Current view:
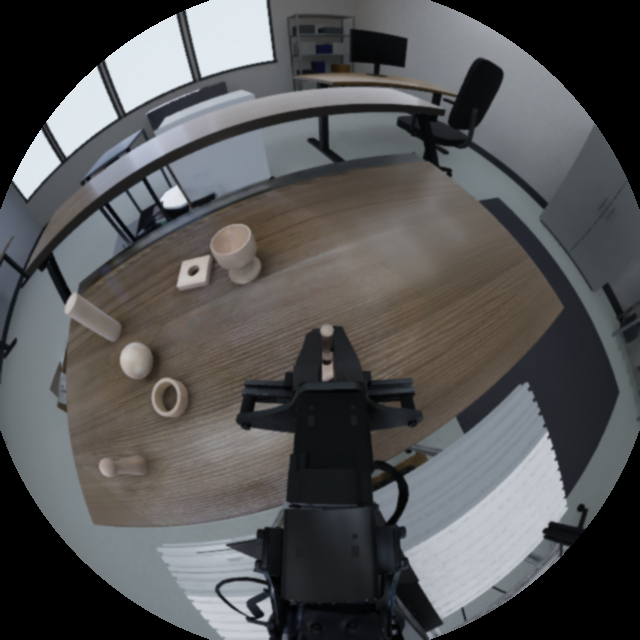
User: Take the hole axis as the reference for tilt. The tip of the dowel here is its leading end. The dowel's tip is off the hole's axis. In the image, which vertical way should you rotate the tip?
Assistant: Up
